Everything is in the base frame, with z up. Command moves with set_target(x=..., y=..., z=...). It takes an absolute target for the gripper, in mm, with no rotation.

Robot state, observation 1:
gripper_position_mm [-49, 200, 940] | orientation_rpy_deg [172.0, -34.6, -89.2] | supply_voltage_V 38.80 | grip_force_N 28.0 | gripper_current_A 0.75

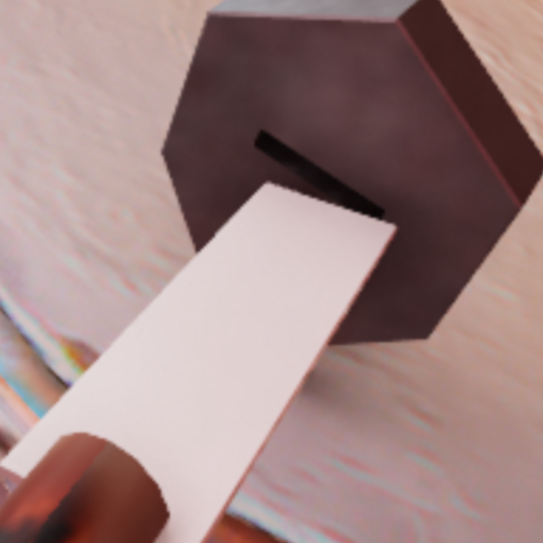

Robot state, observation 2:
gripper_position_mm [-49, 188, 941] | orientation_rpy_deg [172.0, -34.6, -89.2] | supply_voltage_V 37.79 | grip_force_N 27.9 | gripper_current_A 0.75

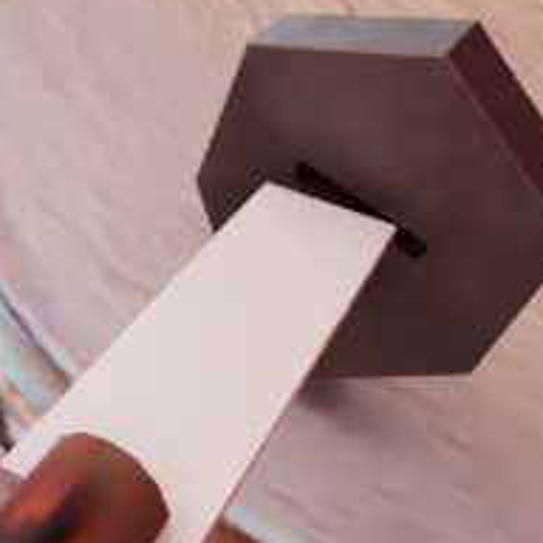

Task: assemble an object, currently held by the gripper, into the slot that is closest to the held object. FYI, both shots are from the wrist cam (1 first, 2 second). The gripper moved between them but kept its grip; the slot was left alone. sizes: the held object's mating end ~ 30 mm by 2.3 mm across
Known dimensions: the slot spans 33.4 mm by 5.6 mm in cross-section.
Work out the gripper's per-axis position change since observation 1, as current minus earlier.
[0, -12, 1]
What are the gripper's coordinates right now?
[-49, 188, 941]
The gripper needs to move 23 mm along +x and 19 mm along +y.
set_target(x=-26, y=207, z=941)
